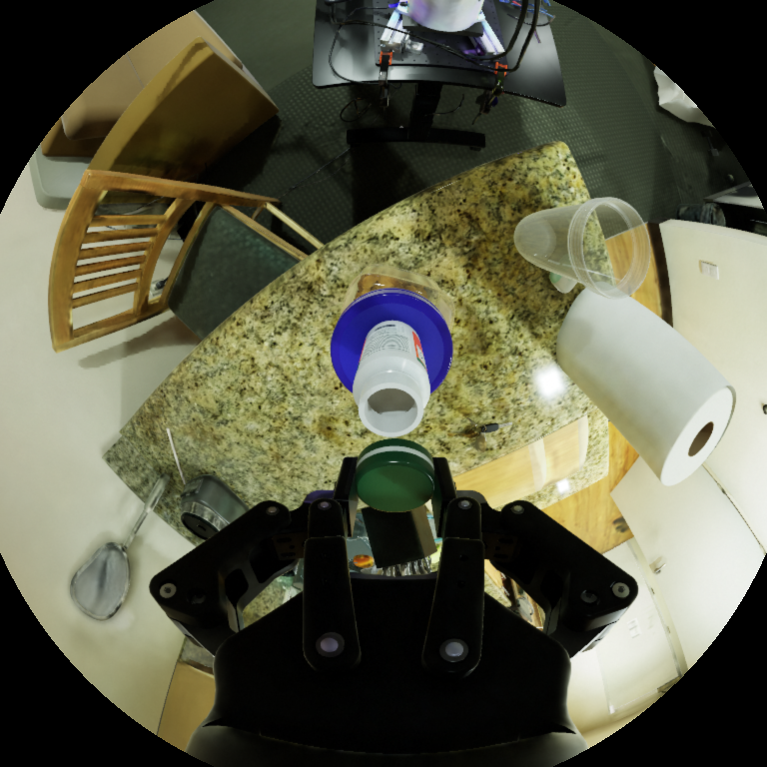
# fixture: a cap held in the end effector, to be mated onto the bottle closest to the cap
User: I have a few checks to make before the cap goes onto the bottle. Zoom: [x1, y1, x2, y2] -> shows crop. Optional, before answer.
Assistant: [300, 350, 480, 530]
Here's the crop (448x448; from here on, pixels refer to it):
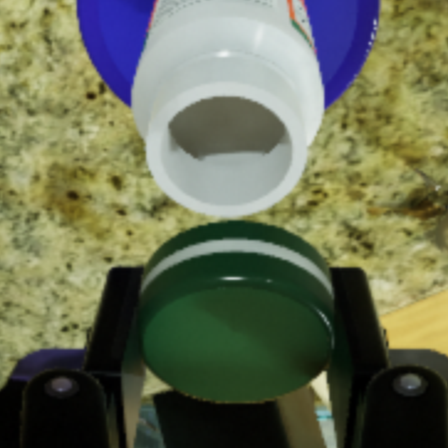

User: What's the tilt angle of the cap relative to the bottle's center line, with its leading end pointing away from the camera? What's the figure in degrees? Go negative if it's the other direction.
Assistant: -1.5

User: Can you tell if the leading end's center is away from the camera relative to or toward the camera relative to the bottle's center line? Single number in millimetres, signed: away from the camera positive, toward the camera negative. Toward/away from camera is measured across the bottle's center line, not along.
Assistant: +9.5

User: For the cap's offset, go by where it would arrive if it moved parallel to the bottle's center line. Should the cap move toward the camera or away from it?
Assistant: toward
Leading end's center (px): [237, 291]
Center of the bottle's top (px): [226, 153]
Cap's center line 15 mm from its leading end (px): [235, 349]
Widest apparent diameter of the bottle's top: 162 px
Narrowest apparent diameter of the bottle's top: 133 px
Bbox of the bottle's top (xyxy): [146, 82, 307, 216]
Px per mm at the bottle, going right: 4.3
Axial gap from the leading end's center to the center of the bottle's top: 35.6 mm
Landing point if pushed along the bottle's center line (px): [237, 186]
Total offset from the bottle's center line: 9.9 mm
